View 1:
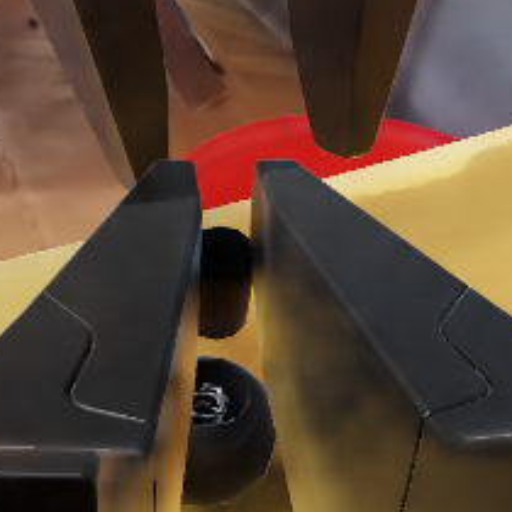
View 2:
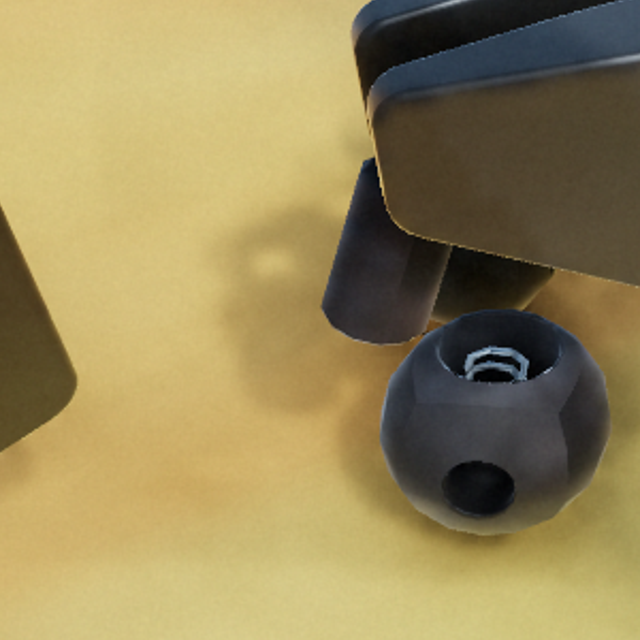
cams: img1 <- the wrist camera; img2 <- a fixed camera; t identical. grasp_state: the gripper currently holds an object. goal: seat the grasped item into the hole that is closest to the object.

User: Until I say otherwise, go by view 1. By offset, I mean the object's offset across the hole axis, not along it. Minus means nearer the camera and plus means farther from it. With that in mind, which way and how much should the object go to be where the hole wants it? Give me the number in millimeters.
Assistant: -9 mm
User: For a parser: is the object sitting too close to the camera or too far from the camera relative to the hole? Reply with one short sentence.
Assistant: It is too far from the camera.
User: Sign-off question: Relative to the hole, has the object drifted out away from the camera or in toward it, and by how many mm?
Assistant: Out away from the camera, 9 mm
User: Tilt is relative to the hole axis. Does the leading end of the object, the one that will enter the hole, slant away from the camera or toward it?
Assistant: away
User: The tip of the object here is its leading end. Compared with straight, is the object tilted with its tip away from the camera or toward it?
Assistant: It's tilted with its tip away from the camera.
